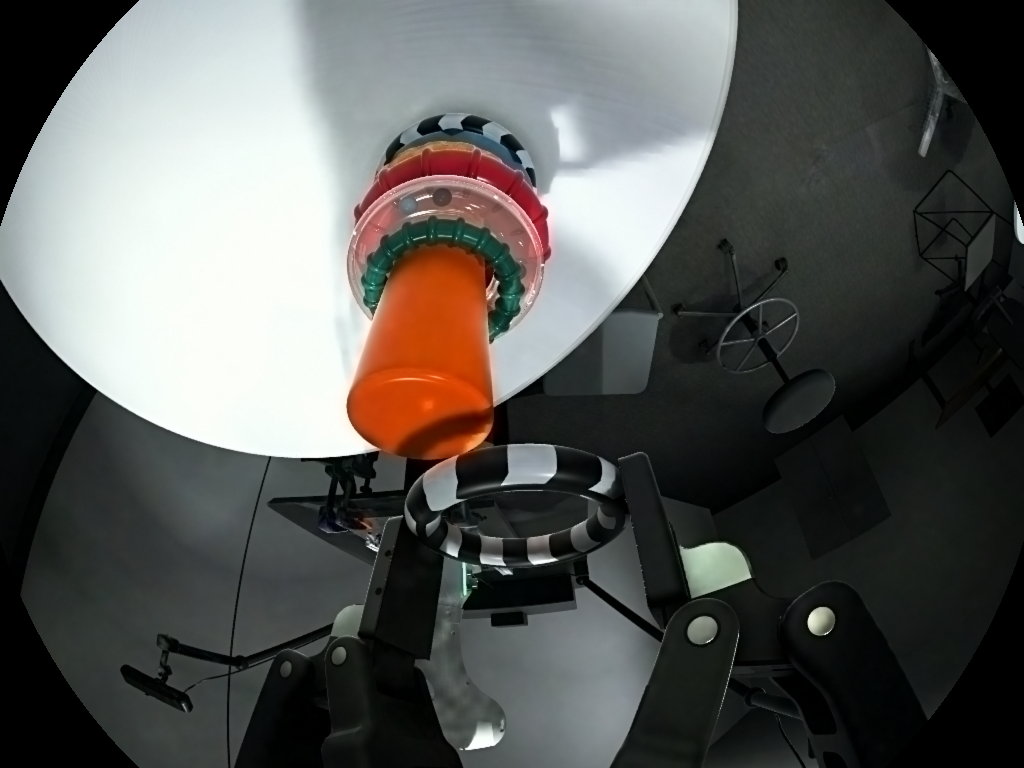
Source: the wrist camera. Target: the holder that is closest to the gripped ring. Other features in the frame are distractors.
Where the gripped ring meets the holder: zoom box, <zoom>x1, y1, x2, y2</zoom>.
<zoom>190, 180, 750, 740</zoom>
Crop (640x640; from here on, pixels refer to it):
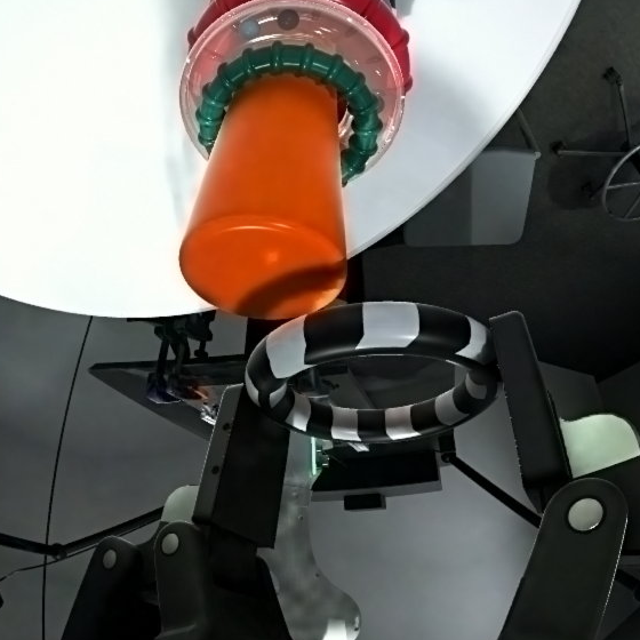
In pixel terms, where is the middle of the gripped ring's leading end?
(375, 368)
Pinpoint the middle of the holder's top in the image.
(261, 282)
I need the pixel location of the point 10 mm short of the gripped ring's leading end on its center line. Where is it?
(377, 407)
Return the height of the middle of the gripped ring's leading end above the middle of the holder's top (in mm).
16.6 mm
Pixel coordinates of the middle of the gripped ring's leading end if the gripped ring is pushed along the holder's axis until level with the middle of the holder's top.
(370, 309)
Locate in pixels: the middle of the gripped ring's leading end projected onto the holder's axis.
(255, 346)
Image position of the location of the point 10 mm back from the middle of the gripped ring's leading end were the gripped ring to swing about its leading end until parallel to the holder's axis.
(378, 408)
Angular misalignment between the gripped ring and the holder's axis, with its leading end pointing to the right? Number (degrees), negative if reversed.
2
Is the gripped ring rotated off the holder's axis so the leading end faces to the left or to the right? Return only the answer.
Right
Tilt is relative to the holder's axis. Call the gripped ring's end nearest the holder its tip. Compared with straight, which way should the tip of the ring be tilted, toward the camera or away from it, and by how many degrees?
Toward the camera, 5°
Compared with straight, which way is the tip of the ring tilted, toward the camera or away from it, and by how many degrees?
Away from the camera, 5°
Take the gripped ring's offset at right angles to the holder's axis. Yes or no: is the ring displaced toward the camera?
No
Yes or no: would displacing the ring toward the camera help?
Yes
